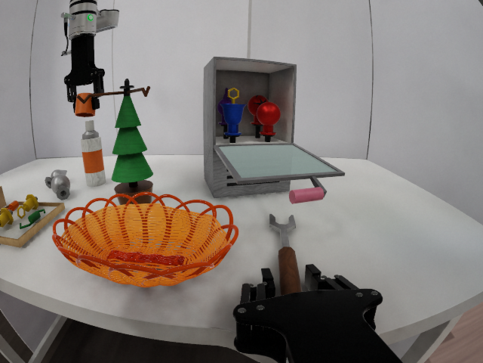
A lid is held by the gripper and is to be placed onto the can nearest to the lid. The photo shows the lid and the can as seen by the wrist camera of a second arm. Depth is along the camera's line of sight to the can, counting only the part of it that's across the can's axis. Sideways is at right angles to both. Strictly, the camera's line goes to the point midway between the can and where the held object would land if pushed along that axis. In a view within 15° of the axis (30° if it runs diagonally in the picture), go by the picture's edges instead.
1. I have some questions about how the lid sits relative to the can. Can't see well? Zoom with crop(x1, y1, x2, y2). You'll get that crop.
crop(30, 50, 130, 150)
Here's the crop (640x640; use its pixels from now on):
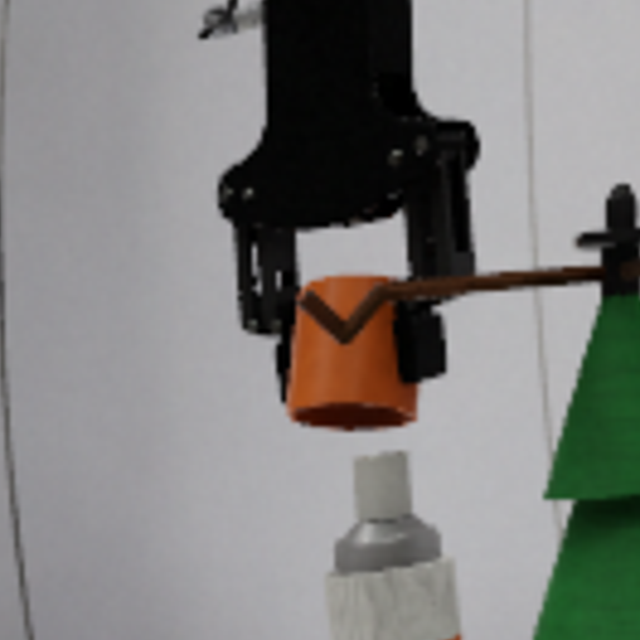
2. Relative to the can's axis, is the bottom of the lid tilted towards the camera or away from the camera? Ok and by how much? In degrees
towards, 12°
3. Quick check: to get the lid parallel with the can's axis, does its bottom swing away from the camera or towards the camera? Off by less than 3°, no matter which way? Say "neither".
away
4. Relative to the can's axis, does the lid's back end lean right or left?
right
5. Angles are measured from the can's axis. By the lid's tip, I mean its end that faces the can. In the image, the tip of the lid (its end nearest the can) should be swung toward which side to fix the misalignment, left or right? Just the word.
right
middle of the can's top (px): (380, 454)
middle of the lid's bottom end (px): (352, 417)
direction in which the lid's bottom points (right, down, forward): [-0.01, 1.00, 0.07]
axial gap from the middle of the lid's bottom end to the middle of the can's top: 1.23 cm
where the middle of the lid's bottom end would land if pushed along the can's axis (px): (354, 457)
